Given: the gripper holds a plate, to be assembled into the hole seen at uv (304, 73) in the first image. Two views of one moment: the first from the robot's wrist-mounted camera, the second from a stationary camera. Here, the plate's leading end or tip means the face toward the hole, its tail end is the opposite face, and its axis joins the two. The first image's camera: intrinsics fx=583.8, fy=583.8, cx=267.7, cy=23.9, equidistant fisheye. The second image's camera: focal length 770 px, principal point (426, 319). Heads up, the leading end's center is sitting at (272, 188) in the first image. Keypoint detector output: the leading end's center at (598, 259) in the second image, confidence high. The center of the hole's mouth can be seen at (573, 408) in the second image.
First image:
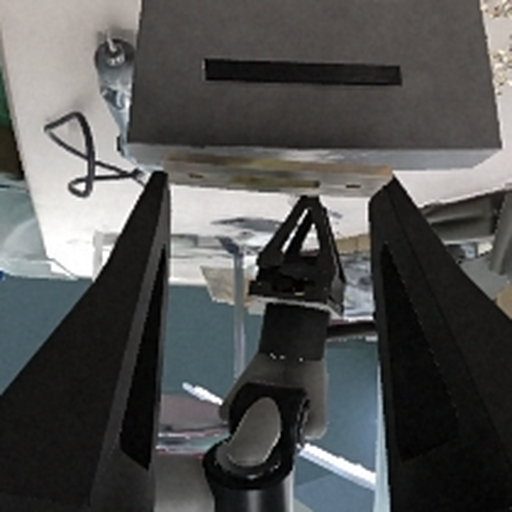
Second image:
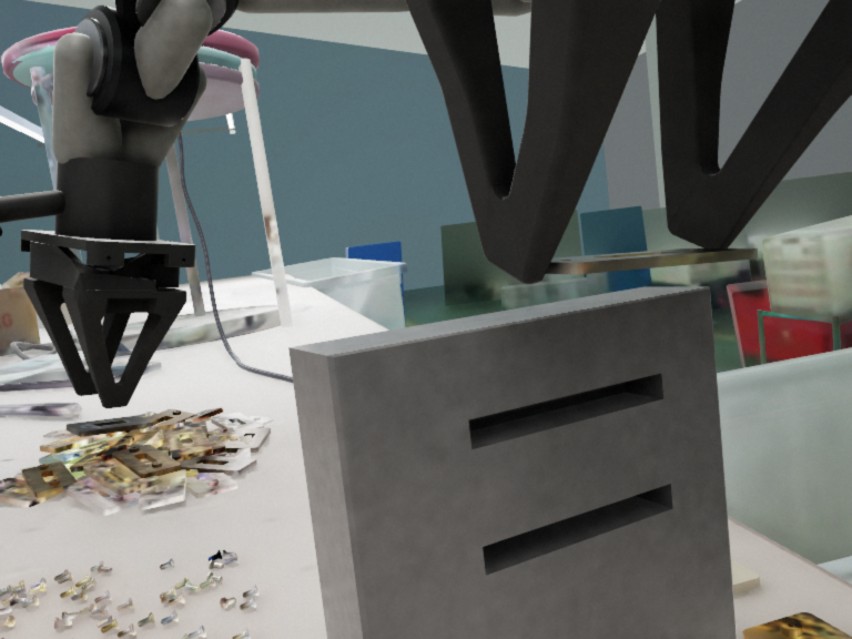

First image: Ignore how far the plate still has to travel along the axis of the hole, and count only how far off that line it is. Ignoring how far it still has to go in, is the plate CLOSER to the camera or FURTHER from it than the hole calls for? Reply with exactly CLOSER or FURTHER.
CLOSER
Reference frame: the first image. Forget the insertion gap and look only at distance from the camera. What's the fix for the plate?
Move it away from the camera.
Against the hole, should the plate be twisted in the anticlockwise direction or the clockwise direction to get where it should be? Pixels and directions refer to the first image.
anticlockwise
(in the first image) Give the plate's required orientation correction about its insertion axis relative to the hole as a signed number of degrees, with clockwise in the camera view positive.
-3°
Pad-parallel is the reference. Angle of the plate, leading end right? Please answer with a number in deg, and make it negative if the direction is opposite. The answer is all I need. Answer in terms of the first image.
1
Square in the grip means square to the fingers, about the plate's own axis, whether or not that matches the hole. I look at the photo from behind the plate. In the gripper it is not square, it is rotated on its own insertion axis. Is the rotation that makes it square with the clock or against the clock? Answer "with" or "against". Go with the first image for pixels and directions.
against
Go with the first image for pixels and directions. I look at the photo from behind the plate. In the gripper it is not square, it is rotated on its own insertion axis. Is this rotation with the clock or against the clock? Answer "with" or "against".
with
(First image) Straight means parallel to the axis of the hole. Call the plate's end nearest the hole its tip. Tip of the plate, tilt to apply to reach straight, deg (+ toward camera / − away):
-2°
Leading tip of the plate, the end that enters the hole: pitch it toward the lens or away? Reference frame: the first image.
Away
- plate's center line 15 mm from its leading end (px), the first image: (276, 172)
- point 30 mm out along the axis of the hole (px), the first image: (322, 16)
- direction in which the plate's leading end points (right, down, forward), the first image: [-0.05, 0.49, 0.87]
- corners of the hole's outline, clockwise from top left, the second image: (468, 420), (661, 373), (663, 398), (471, 449)
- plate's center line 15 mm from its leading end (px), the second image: (653, 260)
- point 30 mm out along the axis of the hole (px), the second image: (685, 432)
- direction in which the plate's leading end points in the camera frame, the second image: [-0.49, -0.07, 0.87]
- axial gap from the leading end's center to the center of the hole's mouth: 2.5 mm
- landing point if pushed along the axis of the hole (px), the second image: (590, 260)
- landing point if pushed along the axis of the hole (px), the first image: (271, 191)
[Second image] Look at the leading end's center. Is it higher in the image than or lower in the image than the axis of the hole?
higher
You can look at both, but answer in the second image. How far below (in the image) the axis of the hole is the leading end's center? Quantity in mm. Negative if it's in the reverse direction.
-30.7
